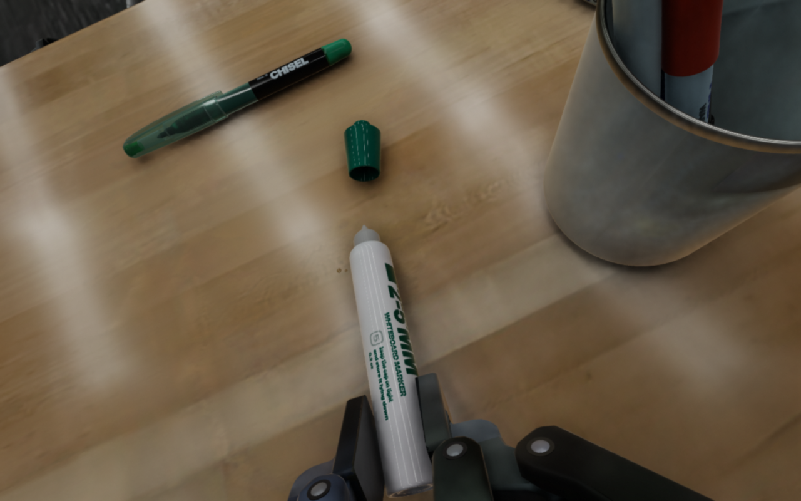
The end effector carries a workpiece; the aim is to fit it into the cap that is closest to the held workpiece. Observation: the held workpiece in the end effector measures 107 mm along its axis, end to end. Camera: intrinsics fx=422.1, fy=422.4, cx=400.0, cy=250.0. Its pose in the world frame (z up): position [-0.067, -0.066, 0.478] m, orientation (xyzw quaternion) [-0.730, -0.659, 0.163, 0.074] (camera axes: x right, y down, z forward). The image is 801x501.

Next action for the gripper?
Swing the workpiece's rear end 6° left and 17° away from the camera, pivoting on its leading end. Move the workpiece 0.002 m right. Then guide it straight in.
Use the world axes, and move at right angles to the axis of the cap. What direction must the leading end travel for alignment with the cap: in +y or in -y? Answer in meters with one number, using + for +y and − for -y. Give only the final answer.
+0.002
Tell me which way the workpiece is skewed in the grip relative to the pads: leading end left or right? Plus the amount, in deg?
Right, 1°
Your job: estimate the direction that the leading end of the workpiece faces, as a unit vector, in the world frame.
[-0.95, -0.16, -0.26]
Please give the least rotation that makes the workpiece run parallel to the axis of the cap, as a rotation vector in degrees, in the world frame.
[0, 16, -10]
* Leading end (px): (363, 225)
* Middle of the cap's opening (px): (364, 173)
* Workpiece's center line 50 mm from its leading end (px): (383, 324)
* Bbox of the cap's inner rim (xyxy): [349, 166, 379, 181]
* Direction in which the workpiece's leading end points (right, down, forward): [-0.20, -0.79, 0.59]
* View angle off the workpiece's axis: 50°
